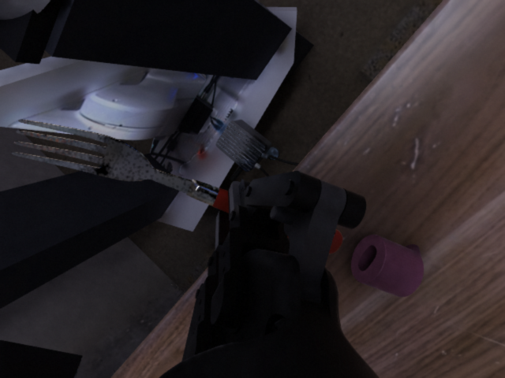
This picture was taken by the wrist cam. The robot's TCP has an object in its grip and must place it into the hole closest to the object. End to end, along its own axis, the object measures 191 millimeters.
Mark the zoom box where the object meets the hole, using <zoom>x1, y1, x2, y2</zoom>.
<zoom>280, 210, 380, 310</zoom>
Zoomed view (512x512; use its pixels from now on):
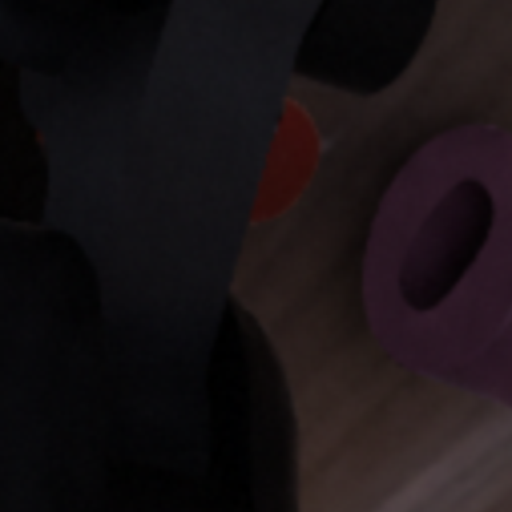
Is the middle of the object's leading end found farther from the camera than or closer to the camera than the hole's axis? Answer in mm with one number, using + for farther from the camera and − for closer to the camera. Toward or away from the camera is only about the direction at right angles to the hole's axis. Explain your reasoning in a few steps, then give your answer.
Leading end at (304, 175), hole at (445, 245)
Gap along the axis ≈ 23.0 mm
Pushed straight in, it lands at (448, 233)
Its miss has a component of 1.5 px farther from the camera
Scale that way ≈ 4.89 px/mm
Offset = 1.5 / 4.89 = 0.3 mm
Answer: 0.3
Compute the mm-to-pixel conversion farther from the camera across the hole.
4.9
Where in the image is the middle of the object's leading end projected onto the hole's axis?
(301, 188)
